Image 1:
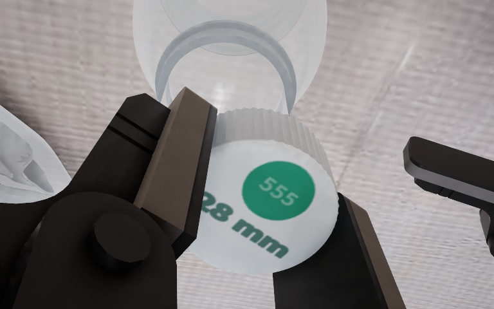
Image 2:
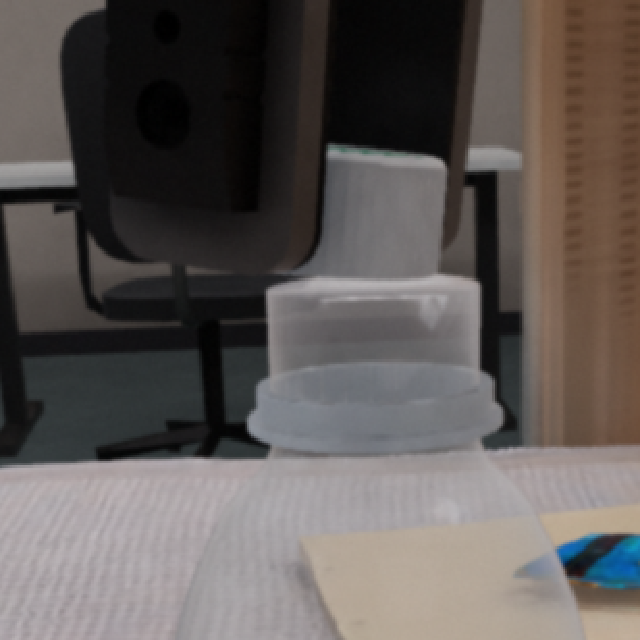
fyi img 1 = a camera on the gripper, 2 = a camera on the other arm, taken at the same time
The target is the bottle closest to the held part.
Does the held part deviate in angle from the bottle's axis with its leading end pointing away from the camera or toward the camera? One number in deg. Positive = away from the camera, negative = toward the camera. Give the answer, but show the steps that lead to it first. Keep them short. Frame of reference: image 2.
If it were straight, the held part would be seen about 84° from end-on
It's seen about 85° from end-on
Its tail end leans 85 - 84 = 1° away from the camera, so its leading end points toward the camera
Final answer: -1

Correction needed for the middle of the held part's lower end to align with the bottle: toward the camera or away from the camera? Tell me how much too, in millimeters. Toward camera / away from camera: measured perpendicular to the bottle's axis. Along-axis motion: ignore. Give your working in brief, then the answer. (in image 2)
Image 2: leading end at [305, 263], bottle at [373, 286]
Image 1: leading end at [251, 176], bottle at [223, 128]
Let g be the gap along the axis, d the offset away from image 2's camera, and s the offset to the right in image 2
s ≈ -7.9 mm
In image 2 it looks 2.9 mm out along the axis: 0.99 g + 0.12 d = 2.9
In image 1 it looks 6.7 mm across the axis (right is positive): -1.0 d + 0.05 s = 6.7
Solving: g = 3.8 mm, d = -7.1 mm
Final answer: away, 7.1 mm

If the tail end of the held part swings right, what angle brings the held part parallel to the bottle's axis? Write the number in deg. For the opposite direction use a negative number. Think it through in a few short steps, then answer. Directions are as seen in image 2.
Leading end at [305, 263]
10 mm back along its center line: [310, 173]
If it were straight, that would be at [300, 173]
The difference has a component of 10.1 px right
At about 8.78 px/mm, that's 10.1 / 8.78 = 1.2 mm
Its tail end leans asin(1.2 / 10) = 7° that way, so its leading end points left
Final answer: -7
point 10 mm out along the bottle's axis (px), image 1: [220, 160]
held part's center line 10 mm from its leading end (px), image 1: [251, 206]
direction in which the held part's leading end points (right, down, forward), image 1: [0.01, -0.51, 0.86]
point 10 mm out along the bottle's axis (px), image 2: [369, 200]
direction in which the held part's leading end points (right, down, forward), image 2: [-0.09, 0.94, 0.33]
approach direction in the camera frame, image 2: [0.03, 0.94, 0.35]
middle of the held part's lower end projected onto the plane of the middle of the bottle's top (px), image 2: [307, 296]
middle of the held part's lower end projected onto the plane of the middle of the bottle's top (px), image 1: [251, 164]

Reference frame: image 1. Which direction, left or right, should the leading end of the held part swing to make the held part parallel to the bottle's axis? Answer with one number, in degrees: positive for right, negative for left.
0
